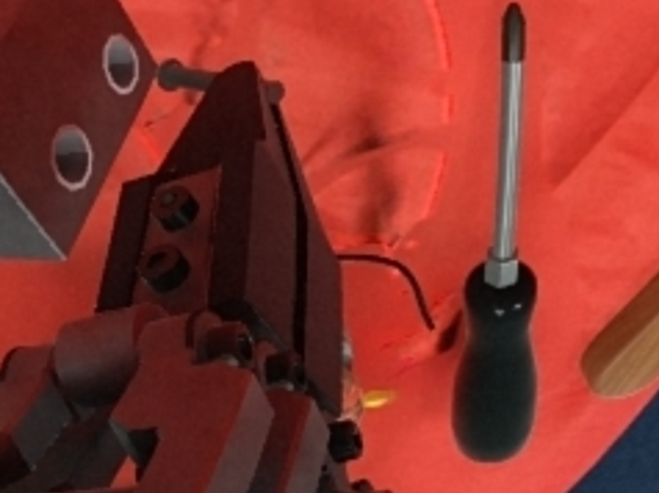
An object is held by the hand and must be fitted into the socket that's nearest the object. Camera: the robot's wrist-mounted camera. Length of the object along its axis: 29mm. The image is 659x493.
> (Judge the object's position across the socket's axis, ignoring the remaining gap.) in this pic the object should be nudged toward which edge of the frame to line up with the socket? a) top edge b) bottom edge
a
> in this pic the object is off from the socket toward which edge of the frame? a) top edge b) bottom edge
b
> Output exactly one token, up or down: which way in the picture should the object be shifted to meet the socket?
up
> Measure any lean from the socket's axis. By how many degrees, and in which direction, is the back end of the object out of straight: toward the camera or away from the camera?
20.6°, toward the camera
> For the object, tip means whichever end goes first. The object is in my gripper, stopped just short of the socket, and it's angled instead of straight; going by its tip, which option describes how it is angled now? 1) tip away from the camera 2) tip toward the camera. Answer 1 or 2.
1
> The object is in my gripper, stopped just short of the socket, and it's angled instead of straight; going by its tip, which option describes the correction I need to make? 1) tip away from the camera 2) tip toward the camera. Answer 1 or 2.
2
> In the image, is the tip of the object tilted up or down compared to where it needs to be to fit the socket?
up
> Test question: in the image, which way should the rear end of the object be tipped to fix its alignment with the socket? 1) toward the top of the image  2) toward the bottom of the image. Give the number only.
1
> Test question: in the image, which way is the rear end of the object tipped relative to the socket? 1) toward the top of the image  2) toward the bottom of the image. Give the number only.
2
